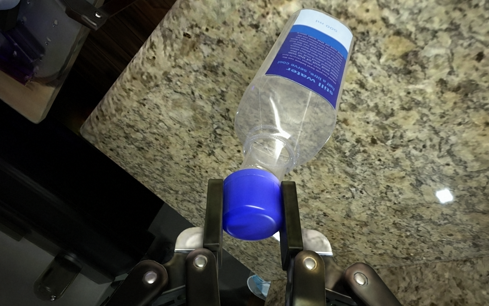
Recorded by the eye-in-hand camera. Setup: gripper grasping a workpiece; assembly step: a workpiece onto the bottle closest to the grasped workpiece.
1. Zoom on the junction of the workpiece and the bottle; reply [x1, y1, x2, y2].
[200, 80, 350, 230]
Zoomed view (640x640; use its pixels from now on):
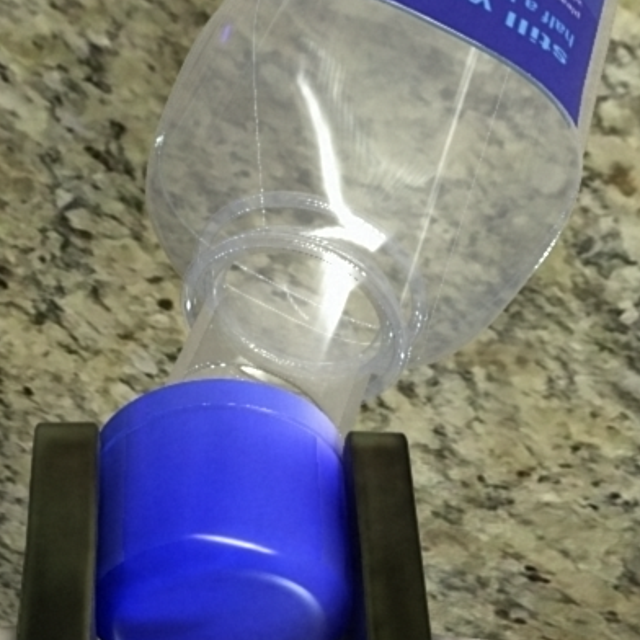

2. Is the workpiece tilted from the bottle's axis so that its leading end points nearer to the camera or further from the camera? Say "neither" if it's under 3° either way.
further

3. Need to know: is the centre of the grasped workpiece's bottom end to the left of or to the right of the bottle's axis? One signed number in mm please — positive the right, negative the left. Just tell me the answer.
-2.1

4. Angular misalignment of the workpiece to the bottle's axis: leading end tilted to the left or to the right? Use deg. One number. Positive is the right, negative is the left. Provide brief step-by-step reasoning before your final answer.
Leading end at [218, 461]
20 mm back along its center line: [219, 602]
If it were straight, that would be at [162, 594]
The difference has a component of 56.4 px to the right
At about 8.97 px/mm, that's 56.4 / 8.97 = 6.3 mm
Its rear end leans asin(6.3 / 20) = 18° that way, so its leading end points to the left
Final answer: -18

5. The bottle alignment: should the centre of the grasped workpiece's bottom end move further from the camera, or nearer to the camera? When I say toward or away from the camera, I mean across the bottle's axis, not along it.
further

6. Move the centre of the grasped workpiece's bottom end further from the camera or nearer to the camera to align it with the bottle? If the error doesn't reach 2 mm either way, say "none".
further

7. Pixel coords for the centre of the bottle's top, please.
[251, 424]

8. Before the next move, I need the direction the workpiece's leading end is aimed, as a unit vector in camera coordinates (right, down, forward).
[0.01, -0.71, 0.71]

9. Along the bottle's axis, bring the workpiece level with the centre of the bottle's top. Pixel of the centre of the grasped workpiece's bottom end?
[249, 388]

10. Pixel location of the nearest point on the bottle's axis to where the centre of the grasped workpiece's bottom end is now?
[221, 497]
